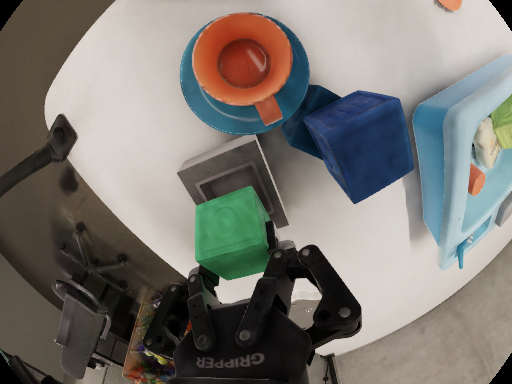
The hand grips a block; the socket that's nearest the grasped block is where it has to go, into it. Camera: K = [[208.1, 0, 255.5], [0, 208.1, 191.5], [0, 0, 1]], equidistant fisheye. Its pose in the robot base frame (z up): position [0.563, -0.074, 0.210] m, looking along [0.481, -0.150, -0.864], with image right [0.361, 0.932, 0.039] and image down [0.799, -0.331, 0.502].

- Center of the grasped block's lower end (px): (234, 212)
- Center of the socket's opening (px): (236, 198)
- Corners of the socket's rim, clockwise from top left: (198, 185), (251, 164), (271, 211), (223, 226)
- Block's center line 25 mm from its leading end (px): (237, 235)
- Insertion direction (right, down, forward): [-0.04, -0.50, 0.86]
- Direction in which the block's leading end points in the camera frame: [-0.16, -0.72, 0.67]
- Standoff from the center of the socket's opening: 22.1 mm
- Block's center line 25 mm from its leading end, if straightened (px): (233, 229)
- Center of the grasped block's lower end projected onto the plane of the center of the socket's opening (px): (235, 199)

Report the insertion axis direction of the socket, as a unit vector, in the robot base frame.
[0.00, 0.00, -1.00]

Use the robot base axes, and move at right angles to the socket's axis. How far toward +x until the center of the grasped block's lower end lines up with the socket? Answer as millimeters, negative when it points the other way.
-0.8

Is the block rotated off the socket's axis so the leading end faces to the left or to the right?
Left

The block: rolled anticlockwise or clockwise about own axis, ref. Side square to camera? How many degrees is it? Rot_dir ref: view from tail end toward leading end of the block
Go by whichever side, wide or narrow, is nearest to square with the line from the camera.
20.1 degrees anticlockwise

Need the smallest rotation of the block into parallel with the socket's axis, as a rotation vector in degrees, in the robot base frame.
[0, -18, 0]

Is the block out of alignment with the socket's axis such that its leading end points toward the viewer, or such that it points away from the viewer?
Toward
